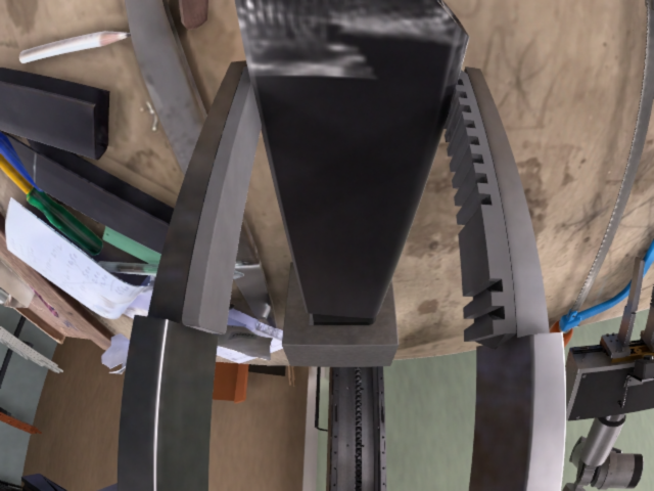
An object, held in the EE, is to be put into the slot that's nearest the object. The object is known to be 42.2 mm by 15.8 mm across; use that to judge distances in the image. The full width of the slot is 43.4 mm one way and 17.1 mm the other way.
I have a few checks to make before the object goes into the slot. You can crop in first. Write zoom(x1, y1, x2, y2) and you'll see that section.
zoom(200, 20, 550, 370)
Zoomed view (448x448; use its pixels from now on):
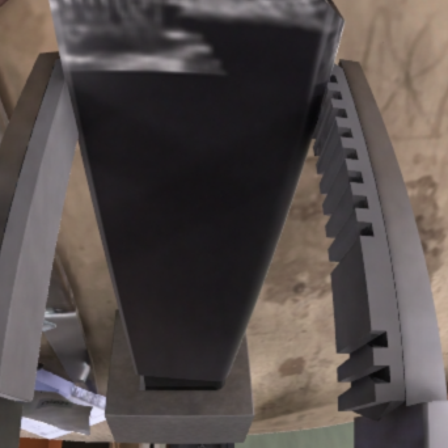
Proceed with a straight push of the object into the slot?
No. Tilt the object's rear end 11° to the far side, pivoting on its leading end. Turn it 4° counterclockwise, as seen from its rear end. Shift the object 5.0 mm to the far side. Then push it straight in.
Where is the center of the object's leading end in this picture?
(183, 362)
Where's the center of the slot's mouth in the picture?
(182, 375)
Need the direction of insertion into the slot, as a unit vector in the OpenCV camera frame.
[0.04, 0.65, 0.76]
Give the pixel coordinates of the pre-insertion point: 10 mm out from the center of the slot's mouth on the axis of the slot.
(182, 365)
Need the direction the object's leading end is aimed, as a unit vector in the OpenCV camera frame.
[0.02, 0.49, 0.87]
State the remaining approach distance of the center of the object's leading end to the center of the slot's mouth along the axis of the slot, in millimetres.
21.9 mm
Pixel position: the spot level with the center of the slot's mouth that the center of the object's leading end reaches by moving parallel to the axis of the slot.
(183, 384)
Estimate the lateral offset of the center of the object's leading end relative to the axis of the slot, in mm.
5.0 mm
